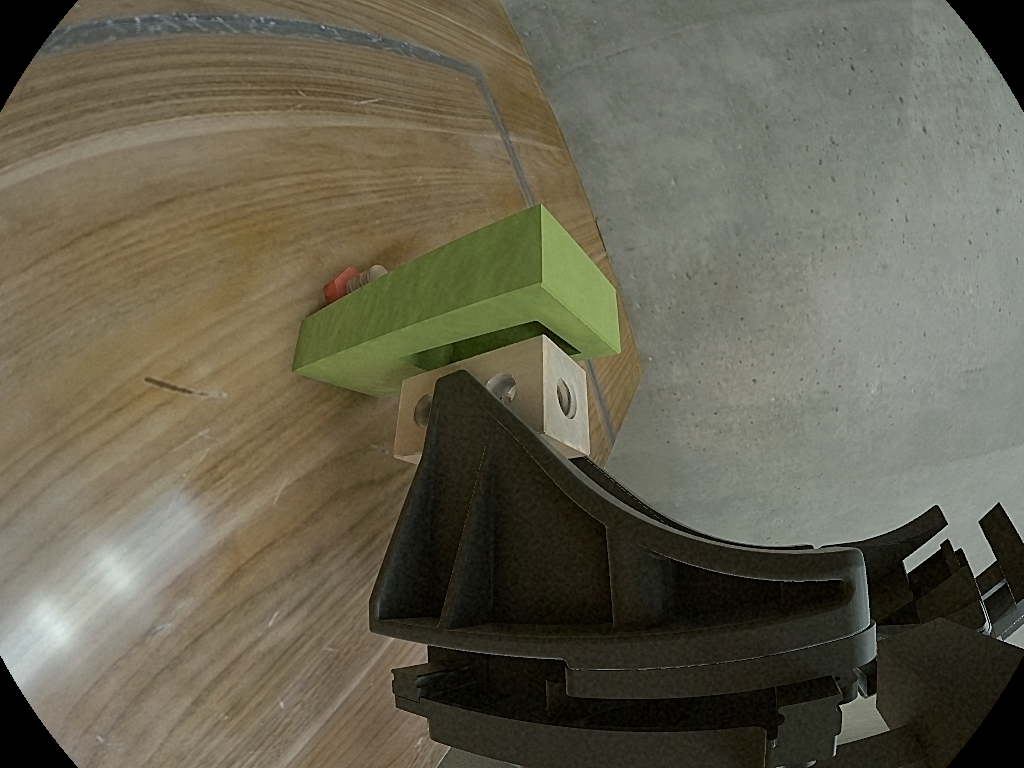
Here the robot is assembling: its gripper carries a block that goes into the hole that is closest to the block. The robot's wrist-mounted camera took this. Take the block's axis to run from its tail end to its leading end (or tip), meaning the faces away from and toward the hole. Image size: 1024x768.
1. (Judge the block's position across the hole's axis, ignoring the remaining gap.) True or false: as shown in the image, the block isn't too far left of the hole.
True
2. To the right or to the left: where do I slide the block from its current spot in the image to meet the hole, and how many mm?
To the left, 2.4 mm
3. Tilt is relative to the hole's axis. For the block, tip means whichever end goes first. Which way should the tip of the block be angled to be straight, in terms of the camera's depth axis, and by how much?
Toward the camera, 8.1°
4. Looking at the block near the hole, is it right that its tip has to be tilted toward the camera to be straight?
Yes
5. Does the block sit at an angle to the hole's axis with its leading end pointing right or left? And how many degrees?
0.5° right
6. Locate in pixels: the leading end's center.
(489, 375)
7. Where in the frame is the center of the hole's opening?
(484, 355)
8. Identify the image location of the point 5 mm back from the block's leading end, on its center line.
(489, 388)
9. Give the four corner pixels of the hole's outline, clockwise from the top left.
(395, 358), (536, 320), (582, 353), (449, 379)
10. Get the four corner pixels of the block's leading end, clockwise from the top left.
(401, 379), (544, 332), (586, 370), (453, 404)
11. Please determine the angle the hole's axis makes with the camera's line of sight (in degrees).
69.9
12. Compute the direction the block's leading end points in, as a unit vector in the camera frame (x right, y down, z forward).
[0.02, -0.91, 0.41]
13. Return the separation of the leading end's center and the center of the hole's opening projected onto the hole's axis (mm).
7.3
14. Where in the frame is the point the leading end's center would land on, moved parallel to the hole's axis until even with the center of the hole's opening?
(490, 355)
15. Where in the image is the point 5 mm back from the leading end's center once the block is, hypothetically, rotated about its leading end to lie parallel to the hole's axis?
(489, 388)
